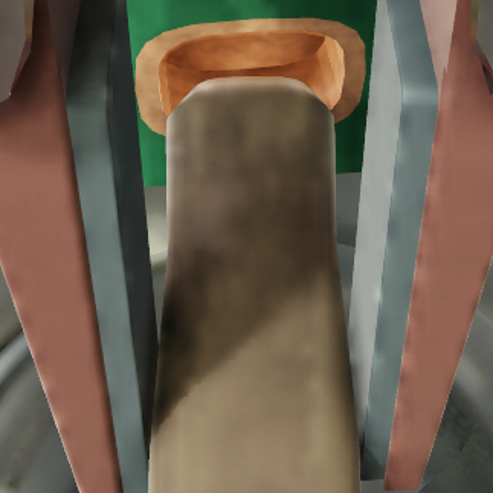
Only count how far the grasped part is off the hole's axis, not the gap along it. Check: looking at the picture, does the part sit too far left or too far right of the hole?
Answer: Too far left
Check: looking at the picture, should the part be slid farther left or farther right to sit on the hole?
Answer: Farther right
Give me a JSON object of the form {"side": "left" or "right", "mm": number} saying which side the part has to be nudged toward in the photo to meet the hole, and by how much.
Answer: {"side": "right", "mm": 0.8}
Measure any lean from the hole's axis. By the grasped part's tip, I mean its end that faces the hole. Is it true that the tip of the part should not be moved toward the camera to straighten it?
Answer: No
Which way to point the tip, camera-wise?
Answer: Toward the camera.
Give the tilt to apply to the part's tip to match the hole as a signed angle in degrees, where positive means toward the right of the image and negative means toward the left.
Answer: -6°
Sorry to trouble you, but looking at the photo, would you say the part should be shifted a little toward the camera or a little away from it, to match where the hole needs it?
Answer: toward
